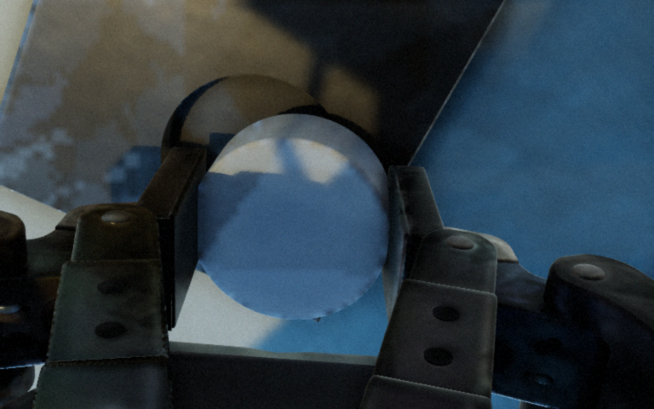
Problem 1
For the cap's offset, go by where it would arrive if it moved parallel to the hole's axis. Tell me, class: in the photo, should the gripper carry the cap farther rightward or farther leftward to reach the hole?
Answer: It should carry it farther leftward.

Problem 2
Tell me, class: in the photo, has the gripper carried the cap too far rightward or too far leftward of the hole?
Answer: It has carried it too far rightward.

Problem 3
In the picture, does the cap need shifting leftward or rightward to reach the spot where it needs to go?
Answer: It needs shifting leftward.

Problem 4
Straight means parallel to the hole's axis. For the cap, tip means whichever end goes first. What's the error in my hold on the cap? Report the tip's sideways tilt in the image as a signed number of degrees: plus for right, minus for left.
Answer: 4°

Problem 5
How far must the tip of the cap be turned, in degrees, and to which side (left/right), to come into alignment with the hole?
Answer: 4 degrees, left

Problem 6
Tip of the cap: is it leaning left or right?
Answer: Right.

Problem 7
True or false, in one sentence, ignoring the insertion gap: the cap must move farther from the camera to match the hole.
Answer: False, it must not move farther from the camera.
